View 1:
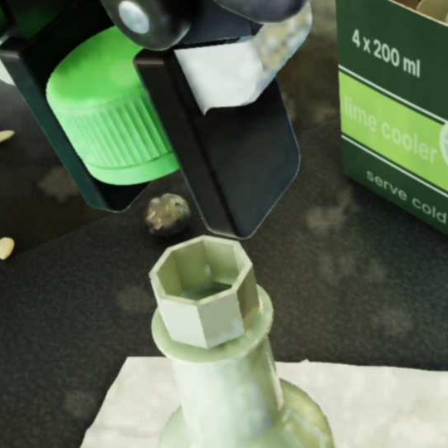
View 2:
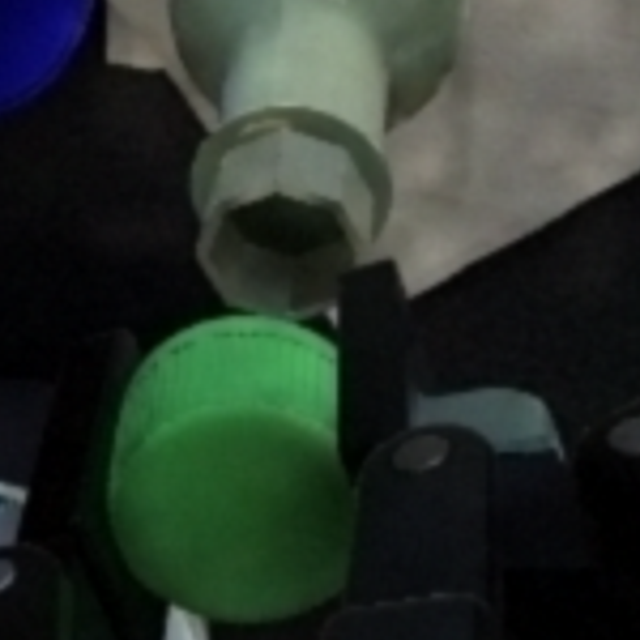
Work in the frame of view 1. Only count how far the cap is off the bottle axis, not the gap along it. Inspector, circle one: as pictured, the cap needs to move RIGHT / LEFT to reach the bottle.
Right
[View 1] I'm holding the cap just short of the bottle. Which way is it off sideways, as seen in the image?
Left.
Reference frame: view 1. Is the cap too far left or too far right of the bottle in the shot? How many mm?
Left, 2.2 mm
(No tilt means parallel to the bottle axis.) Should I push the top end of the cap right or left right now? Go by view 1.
Right
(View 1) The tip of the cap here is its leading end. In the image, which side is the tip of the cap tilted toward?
Right
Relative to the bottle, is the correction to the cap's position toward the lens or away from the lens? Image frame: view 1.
Away from the lens
